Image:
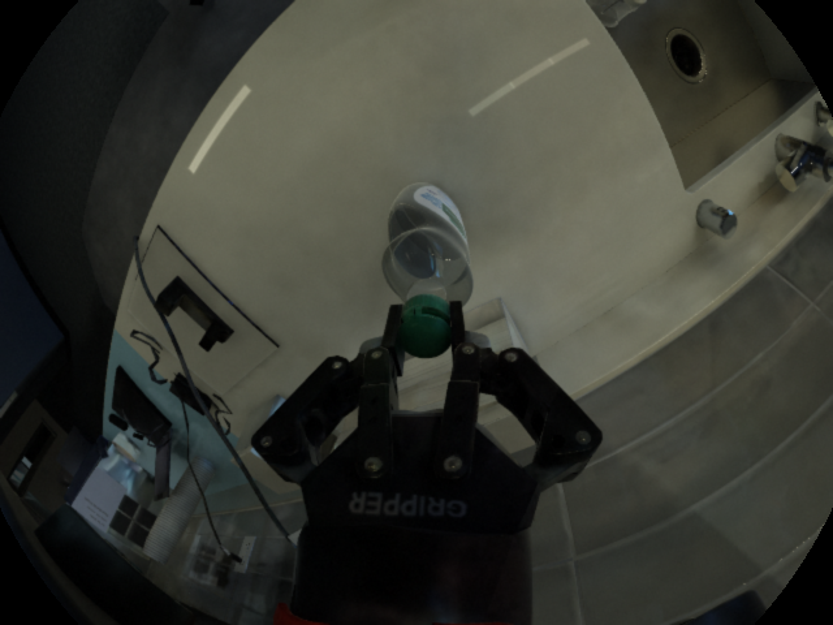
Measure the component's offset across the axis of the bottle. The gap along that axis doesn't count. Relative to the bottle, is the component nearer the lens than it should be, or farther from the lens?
Farther
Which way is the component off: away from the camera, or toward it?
away
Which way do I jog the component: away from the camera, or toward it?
toward
